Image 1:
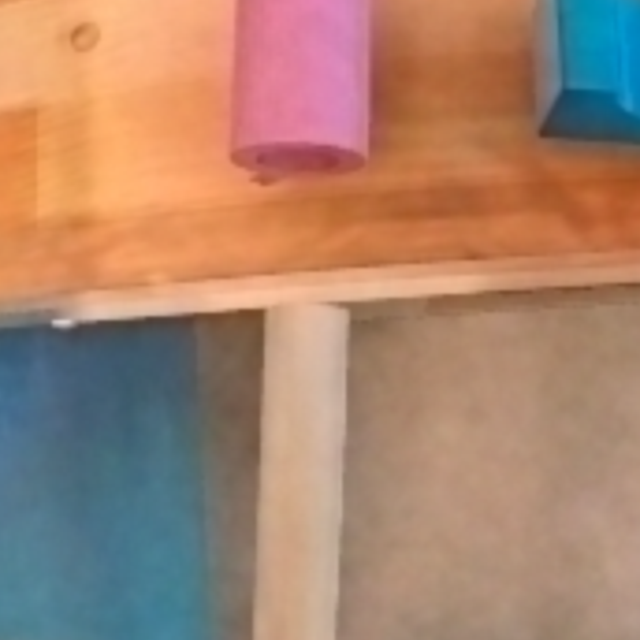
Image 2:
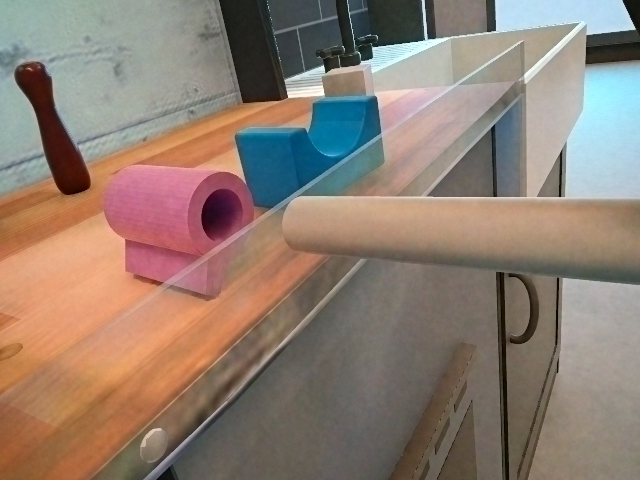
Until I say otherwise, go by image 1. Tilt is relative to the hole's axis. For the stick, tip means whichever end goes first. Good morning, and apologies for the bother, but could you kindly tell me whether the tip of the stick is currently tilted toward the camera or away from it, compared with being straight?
Away
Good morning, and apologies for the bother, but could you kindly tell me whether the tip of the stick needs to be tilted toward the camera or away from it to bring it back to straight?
Toward
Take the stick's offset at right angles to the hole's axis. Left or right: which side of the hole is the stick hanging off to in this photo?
right
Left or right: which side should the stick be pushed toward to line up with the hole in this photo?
left
